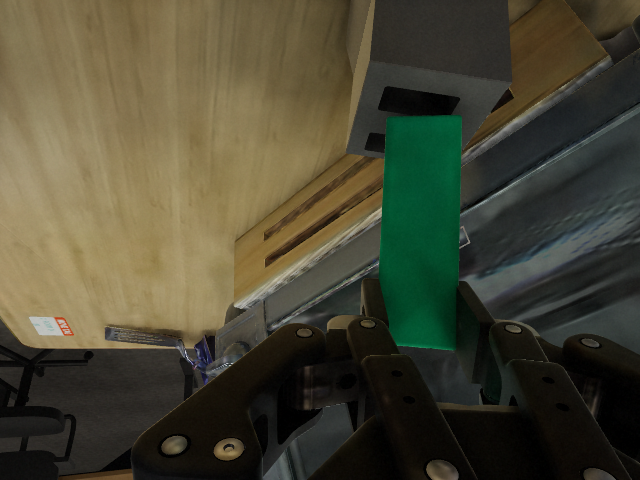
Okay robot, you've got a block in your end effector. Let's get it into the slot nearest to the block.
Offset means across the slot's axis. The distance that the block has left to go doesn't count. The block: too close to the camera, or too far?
Too far
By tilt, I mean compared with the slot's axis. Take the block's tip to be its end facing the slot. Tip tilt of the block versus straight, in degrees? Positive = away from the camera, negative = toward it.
-12°
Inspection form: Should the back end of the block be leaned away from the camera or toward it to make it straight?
The back end should be leaned 12° toward the camera.
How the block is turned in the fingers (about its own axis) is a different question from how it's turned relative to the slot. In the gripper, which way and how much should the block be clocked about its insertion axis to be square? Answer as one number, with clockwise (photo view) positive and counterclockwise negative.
11°
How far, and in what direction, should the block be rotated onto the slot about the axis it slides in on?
16 degrees clockwise
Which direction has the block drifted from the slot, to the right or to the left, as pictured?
It has drifted to the right.
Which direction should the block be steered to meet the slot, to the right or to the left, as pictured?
It should be steered to the left.
